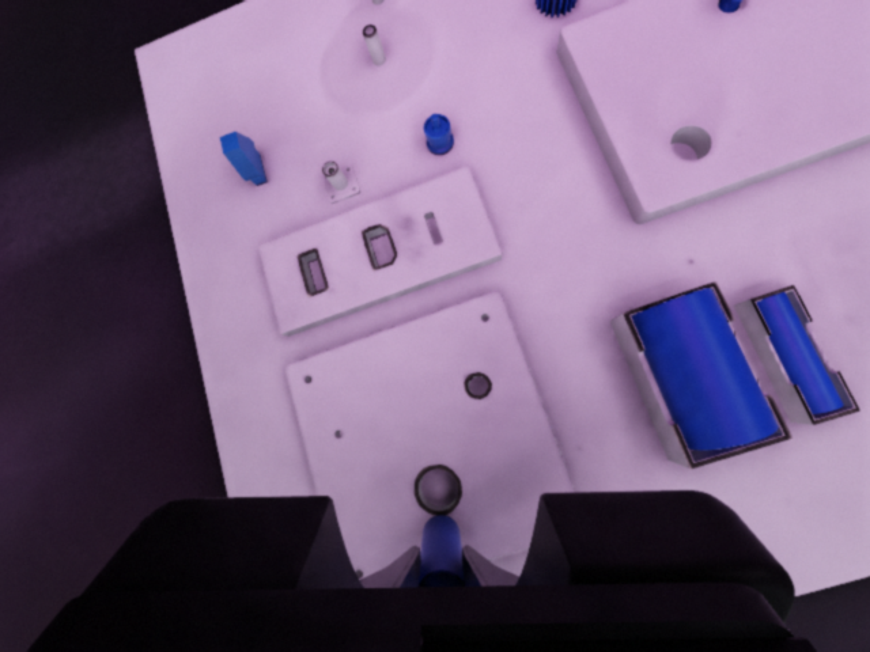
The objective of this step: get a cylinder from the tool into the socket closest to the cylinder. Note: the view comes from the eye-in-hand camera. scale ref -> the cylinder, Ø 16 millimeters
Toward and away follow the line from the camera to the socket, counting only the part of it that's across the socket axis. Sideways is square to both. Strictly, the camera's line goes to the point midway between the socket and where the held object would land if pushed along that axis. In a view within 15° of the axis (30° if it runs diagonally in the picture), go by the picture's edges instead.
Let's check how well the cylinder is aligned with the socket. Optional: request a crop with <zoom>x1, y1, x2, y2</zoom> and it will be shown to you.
<zoom>340, 410, 540, 610</zoom>
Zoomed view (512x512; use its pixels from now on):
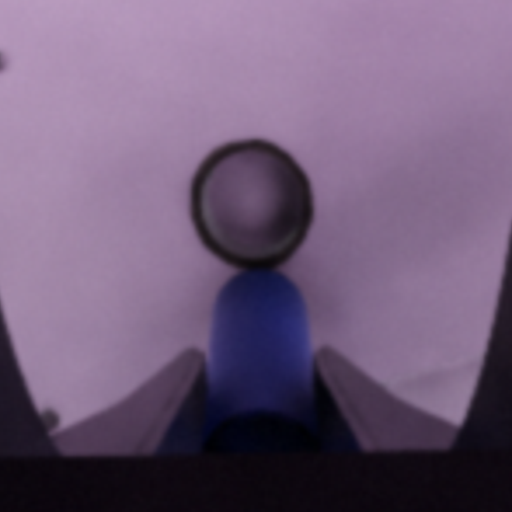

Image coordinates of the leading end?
[259, 317]

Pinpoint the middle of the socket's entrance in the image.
[251, 204]

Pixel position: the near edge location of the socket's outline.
[273, 156]

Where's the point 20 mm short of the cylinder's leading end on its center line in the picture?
[260, 371]

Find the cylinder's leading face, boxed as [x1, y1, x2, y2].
[211, 267, 307, 367]

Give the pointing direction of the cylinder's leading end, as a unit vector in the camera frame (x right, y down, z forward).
[0.01, 0.10, 0.99]

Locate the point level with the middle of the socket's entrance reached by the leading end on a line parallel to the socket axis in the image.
[263, 307]

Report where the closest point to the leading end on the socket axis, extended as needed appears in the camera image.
[247, 211]

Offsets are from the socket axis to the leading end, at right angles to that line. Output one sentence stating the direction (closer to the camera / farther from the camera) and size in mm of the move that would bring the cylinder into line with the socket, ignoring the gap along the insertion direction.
Move it 14 mm closer to the camera.

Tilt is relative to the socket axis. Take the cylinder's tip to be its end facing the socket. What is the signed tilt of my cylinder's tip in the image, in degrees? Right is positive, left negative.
-8°

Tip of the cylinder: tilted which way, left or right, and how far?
8° to the left

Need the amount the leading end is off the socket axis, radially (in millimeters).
17
